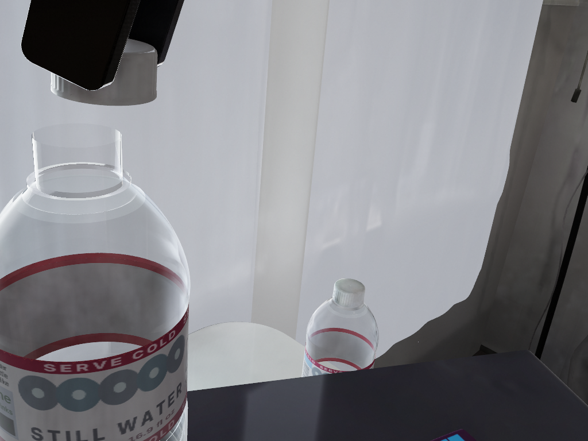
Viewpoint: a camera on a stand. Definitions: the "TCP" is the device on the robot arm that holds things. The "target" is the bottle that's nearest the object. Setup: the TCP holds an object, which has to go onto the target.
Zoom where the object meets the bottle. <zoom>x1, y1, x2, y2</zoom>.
<zoom>0, 40, 300, 340</zoom>
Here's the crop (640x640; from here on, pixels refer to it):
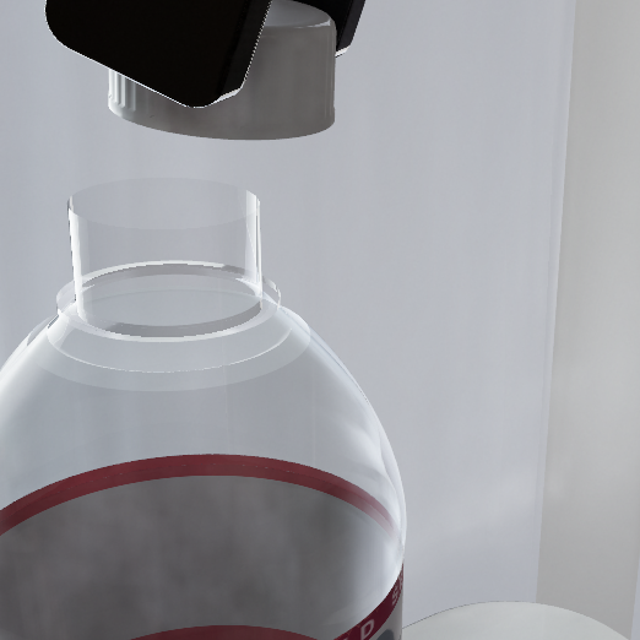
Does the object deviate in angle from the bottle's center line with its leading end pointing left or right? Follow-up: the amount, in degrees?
2° left
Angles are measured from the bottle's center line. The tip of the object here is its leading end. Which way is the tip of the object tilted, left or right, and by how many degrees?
Left, 2 degrees
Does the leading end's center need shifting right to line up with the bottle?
No
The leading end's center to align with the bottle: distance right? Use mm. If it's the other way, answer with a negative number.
-7.6
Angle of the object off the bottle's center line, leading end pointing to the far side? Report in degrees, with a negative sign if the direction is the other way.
1
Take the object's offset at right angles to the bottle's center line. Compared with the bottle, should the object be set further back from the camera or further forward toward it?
Further back
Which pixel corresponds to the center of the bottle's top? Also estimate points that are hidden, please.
(170, 292)
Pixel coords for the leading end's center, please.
(224, 109)
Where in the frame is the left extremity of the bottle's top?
(55, 293)
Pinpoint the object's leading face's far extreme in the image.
(221, 84)
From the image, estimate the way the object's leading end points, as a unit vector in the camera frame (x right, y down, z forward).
[-0.14, 0.90, 0.42]
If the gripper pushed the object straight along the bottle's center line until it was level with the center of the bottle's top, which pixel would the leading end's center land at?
(230, 298)
